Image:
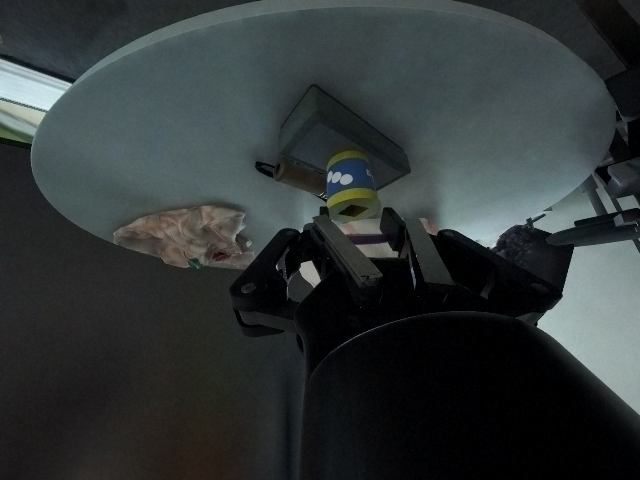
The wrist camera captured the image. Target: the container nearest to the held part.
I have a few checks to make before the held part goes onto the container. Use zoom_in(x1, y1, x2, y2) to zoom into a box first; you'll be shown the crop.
zoom_in(310, 170, 410, 270)
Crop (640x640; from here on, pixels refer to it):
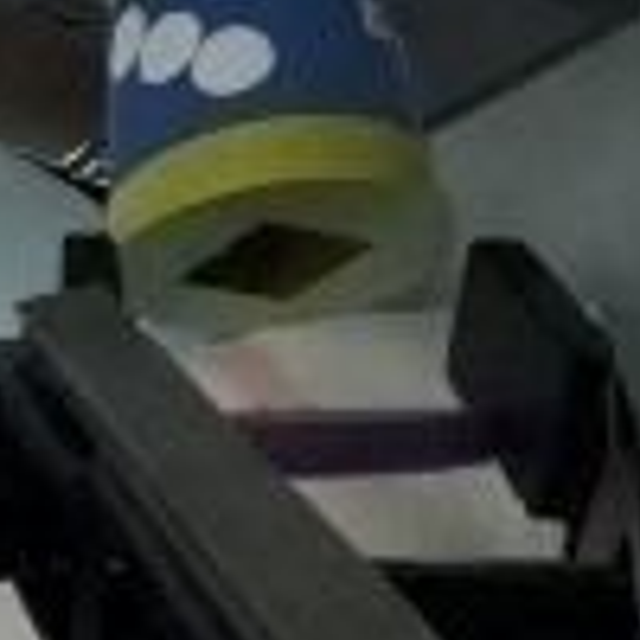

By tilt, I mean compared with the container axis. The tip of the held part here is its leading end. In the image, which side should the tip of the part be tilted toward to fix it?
Left

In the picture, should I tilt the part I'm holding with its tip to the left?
Yes

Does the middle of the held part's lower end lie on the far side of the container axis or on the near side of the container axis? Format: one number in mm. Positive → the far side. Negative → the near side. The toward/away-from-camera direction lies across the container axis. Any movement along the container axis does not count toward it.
-1.5

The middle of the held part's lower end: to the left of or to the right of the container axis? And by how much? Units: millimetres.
right, 0.3 mm

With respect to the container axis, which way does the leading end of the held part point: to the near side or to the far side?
near side

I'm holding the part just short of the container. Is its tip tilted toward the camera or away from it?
Toward the camera.
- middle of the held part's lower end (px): (296, 415)
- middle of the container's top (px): (275, 266)
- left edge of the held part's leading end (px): (99, 421)
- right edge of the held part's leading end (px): (505, 409)
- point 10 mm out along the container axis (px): (283, 334)
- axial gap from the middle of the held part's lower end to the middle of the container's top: 22.0 mm
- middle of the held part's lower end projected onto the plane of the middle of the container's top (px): (277, 261)
